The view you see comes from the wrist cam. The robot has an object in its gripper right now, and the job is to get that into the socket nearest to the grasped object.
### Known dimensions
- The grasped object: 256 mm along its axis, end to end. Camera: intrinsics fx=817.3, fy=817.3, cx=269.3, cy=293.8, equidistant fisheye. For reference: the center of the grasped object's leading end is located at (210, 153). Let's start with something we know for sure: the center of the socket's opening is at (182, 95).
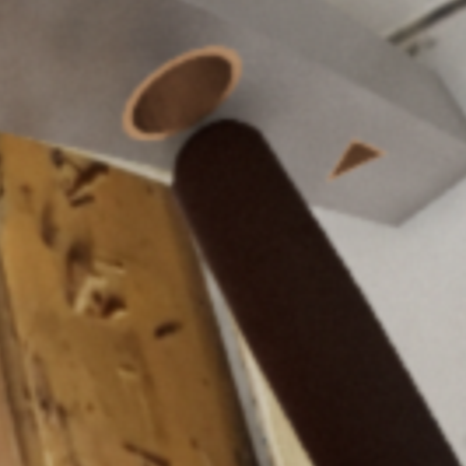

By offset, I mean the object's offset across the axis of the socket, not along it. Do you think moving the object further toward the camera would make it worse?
No
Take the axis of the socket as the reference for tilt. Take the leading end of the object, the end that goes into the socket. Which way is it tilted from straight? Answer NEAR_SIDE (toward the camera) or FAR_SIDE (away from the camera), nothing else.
FAR_SIDE
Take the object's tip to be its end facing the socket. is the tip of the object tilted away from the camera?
yes
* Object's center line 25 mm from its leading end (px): (254, 230)
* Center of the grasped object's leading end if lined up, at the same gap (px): (194, 121)
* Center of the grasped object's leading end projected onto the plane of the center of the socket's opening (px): (198, 127)
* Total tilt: 12.9°
